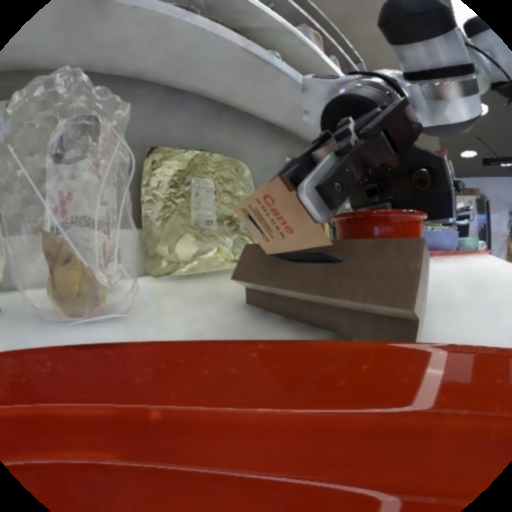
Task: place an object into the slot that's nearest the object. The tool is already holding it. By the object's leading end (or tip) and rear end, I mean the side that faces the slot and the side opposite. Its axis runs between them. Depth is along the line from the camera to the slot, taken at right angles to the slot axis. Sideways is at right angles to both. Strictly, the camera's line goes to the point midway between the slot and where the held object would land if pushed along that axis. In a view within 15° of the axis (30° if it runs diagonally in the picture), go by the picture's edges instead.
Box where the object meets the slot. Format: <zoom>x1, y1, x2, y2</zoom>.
<zoom>240, 140, 430, 330</zoom>
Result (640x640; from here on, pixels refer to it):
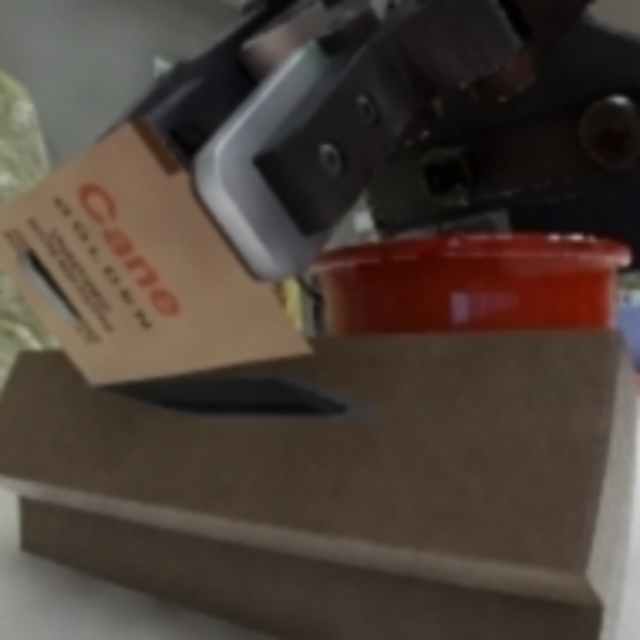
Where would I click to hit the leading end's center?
(182, 372)
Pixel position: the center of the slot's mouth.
(199, 395)
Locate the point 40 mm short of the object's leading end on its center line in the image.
(46, 194)
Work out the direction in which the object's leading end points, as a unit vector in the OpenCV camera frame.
[0.61, 0.75, 0.26]
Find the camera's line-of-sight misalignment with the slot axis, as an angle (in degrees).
49°
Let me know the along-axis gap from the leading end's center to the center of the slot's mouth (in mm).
12.4 mm
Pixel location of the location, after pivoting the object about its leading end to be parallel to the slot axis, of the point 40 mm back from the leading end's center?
(17, 252)
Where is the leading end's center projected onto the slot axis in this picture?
(159, 366)
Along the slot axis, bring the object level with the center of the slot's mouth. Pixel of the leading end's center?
(223, 402)
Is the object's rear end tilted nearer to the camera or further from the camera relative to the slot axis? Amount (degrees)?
Further, 18°
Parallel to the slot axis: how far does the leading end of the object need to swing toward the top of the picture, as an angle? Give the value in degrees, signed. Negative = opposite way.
16
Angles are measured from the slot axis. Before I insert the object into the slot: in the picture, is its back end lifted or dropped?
Lifted
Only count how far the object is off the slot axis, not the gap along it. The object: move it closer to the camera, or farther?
Farther
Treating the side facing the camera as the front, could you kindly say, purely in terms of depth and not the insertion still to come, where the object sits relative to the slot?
In front of it
